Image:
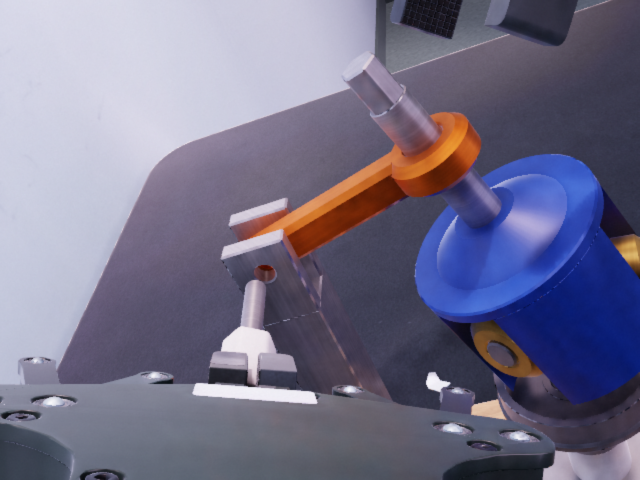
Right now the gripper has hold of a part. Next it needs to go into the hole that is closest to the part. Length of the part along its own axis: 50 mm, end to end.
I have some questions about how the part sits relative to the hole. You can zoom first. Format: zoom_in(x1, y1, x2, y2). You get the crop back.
zoom_in(180, 240, 330, 390)
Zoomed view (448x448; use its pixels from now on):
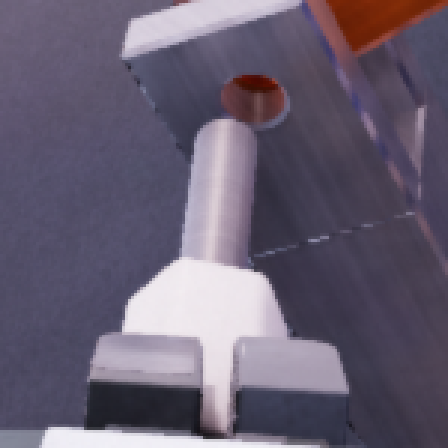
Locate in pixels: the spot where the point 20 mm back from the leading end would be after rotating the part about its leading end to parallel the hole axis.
(201, 284)
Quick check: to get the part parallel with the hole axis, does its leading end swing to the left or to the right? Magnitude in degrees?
2 deg right
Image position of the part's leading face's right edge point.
(257, 144)
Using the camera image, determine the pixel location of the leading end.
(226, 139)
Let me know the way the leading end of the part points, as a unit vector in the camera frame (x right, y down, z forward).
[-0.01, -0.50, 0.87]
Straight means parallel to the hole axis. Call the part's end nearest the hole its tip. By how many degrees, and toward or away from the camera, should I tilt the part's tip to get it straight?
8 degrees, toward the camera.
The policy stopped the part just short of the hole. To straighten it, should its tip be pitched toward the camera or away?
Its tip should be pitched toward the camera.
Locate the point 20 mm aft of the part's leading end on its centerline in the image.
(213, 261)
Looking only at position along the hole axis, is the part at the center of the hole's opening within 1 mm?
No
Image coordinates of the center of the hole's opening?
(252, 101)
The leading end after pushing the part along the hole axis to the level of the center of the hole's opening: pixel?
(234, 97)
